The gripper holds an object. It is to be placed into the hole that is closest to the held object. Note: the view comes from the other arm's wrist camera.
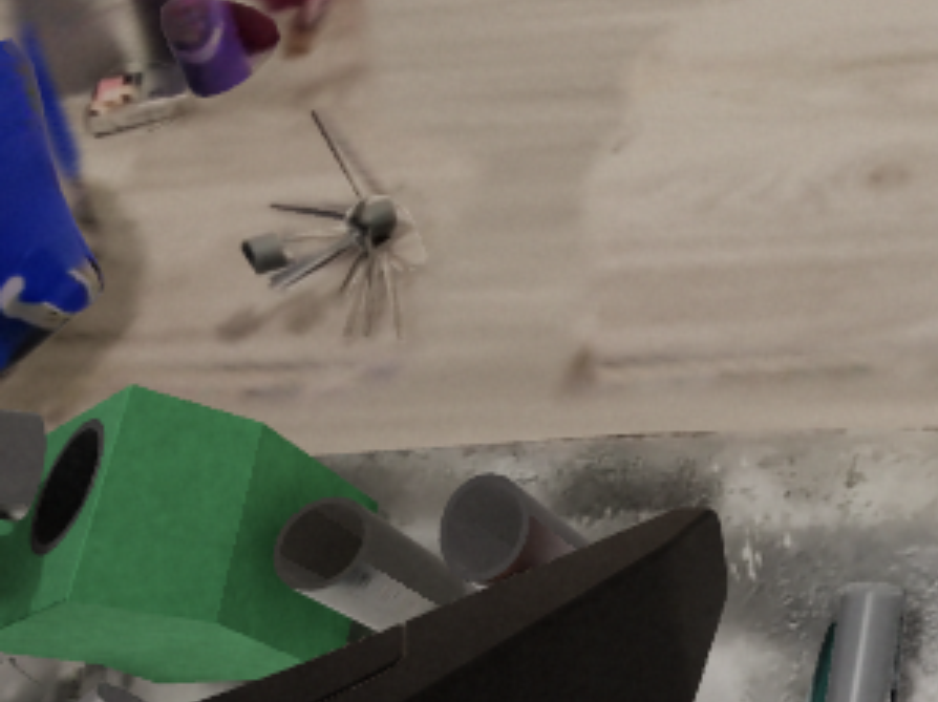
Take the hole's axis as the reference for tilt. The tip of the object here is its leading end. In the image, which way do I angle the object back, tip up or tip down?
Tip down
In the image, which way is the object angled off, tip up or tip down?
Tip up
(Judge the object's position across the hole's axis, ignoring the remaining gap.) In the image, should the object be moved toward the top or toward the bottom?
Bottom
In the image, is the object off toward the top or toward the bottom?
Top
